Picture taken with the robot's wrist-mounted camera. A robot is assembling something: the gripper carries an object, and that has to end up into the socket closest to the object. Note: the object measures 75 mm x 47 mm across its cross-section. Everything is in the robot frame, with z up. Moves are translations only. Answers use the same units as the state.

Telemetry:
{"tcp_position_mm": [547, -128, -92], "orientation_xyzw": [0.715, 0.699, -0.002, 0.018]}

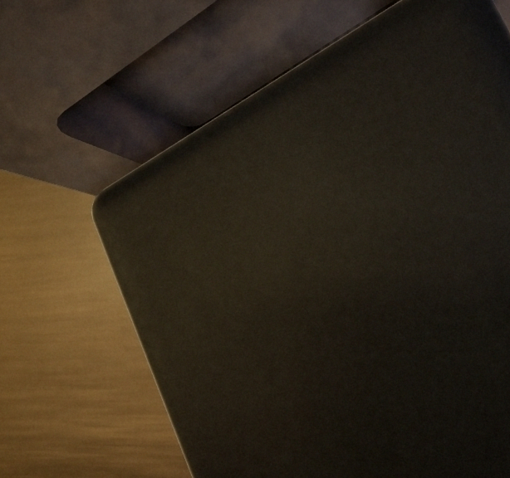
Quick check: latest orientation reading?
[0.715, 0.699, -0.002, 0.018]
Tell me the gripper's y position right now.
-128 mm
